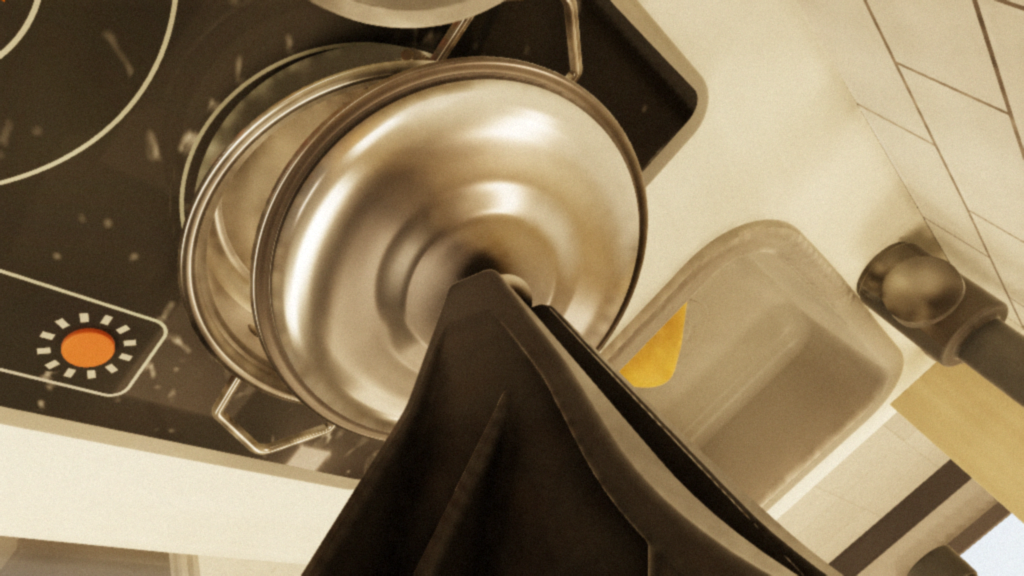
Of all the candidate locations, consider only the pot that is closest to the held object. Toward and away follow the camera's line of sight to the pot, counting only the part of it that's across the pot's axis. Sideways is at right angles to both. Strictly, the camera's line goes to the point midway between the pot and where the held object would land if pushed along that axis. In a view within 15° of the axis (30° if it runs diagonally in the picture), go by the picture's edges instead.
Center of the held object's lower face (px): (468, 270)
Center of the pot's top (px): (401, 261)
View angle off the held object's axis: 33 degrees
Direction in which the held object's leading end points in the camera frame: [-0.41, -0.44, 0.80]
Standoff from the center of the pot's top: 22.0 mm
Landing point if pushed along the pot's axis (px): (434, 218)

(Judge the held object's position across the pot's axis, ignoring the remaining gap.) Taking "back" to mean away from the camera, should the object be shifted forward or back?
back

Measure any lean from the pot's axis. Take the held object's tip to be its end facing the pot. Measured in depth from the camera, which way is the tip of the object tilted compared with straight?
Away from the camera

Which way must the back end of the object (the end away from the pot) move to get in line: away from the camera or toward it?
Away from the camera
